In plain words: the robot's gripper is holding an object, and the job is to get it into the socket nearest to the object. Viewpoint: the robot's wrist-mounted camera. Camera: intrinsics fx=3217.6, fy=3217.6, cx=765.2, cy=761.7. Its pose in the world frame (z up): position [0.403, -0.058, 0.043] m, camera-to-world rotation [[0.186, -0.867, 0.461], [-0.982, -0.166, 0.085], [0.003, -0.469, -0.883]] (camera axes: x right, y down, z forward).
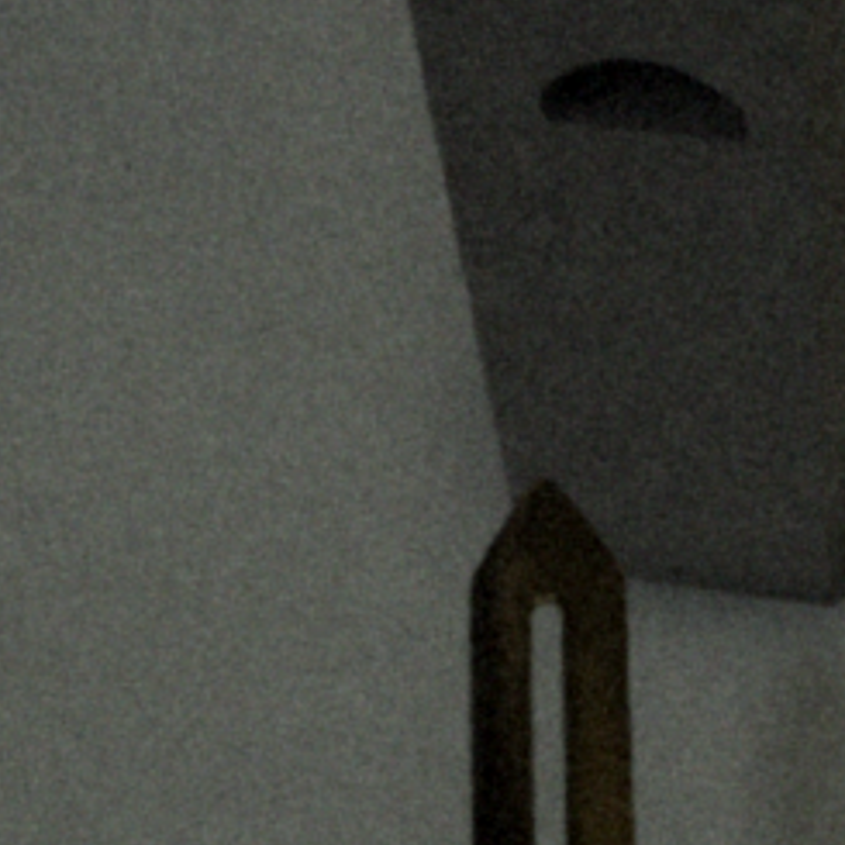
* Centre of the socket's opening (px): x=641, y=96
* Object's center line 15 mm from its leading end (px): x=547, y=687
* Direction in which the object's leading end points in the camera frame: [-0.05, -0.89, 0.46]
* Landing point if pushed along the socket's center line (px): x=644, y=99
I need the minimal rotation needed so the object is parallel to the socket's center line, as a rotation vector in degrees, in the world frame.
[0, 0, -13]
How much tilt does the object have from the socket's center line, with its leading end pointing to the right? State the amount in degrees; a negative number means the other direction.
-13
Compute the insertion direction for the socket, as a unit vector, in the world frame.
[1.00, 0.00, 0.00]
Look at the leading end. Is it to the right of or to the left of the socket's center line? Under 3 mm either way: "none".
none
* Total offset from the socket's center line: 0.3 mm
